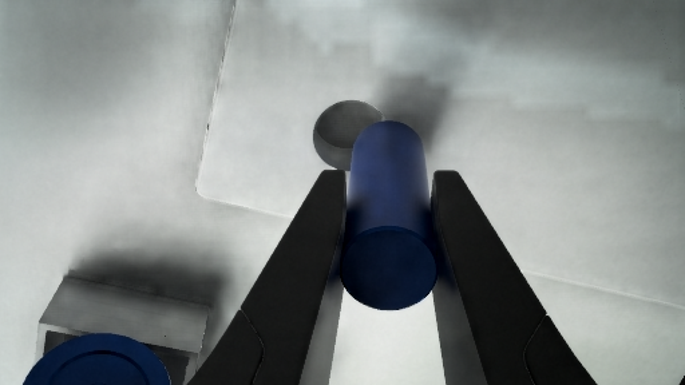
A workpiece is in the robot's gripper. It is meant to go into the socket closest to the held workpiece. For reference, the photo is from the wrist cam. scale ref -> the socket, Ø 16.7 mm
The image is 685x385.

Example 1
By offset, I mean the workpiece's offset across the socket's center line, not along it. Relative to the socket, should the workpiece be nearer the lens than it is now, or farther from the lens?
Nearer

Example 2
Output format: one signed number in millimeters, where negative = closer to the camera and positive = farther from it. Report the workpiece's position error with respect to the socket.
5

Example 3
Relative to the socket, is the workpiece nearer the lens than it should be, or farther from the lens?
Farther

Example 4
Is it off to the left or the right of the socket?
right

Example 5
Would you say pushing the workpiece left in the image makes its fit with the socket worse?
No

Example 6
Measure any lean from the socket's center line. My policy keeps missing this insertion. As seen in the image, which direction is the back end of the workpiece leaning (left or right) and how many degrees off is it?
Left, 6 degrees

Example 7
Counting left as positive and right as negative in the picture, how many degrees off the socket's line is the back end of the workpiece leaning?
6°

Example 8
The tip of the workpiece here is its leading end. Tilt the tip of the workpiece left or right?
Left
